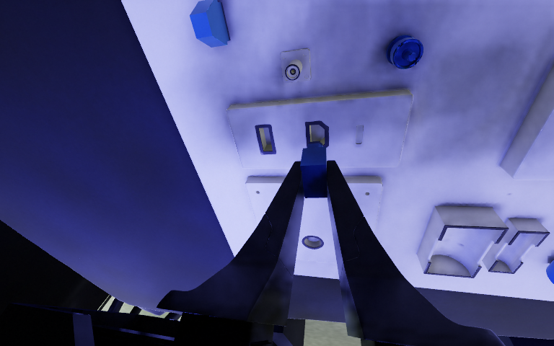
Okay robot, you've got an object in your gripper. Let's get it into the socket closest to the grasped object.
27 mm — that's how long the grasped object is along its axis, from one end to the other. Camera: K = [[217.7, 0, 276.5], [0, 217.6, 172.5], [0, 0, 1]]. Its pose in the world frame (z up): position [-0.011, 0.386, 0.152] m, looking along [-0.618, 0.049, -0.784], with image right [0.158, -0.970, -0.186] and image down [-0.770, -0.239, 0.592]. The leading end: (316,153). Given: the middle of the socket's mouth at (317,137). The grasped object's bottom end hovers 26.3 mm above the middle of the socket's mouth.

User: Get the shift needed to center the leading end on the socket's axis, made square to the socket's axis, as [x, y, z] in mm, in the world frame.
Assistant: [-2.9, -0.2, 0.0]

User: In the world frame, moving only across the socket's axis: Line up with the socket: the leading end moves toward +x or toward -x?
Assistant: -x

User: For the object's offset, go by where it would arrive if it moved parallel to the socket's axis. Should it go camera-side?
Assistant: No.

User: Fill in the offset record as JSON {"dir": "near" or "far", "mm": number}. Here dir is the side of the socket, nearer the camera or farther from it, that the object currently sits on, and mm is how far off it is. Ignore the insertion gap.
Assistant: {"dir": "near", "mm": 2.9}

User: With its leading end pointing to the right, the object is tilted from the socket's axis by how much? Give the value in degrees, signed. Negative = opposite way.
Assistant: -1

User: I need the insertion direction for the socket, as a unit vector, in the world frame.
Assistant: [0.00, 0.00, -1.00]

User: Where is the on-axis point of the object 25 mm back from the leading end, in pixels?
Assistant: (314,180)

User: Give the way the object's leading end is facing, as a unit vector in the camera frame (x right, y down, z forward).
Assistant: [0.17, -0.60, 0.78]

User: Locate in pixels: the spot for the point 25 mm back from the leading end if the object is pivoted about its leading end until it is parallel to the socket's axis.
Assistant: (314,179)

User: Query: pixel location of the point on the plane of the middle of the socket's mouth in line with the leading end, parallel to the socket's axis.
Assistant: (318,133)
